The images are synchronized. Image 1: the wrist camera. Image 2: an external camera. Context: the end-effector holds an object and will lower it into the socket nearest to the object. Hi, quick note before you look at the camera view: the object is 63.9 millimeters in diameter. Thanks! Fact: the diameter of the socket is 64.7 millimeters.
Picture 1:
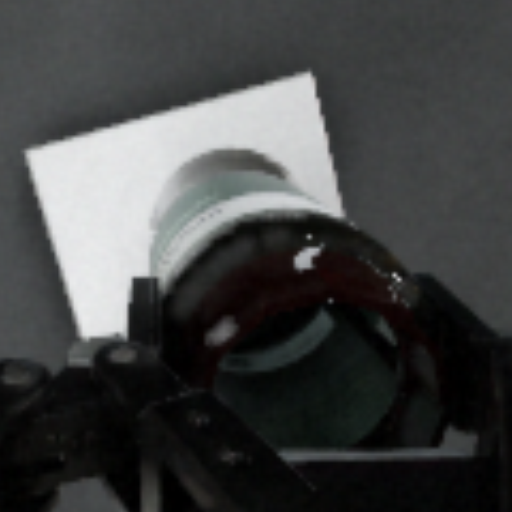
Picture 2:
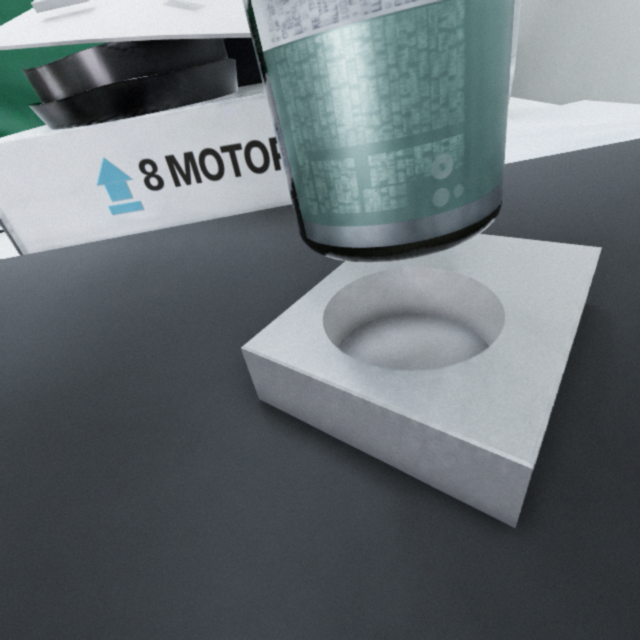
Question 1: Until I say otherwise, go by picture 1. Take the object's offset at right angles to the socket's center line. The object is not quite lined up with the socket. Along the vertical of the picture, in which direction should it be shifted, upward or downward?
Upward

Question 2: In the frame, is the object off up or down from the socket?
down

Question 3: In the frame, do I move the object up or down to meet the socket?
up

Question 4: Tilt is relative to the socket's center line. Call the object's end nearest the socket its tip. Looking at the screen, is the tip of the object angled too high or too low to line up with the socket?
Too high

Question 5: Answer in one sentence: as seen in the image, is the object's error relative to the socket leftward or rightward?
Its error is leftward.
